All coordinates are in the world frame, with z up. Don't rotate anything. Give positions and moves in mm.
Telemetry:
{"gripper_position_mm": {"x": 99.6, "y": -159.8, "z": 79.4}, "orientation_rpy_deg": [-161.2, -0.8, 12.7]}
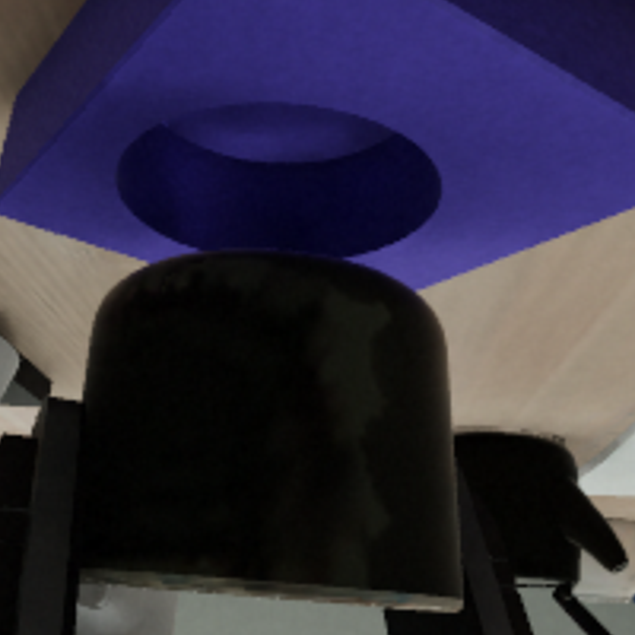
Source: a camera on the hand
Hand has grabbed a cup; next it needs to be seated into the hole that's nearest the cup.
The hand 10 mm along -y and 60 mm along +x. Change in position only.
{"x": 60.0, "y": -10.0, "z": 0.0}
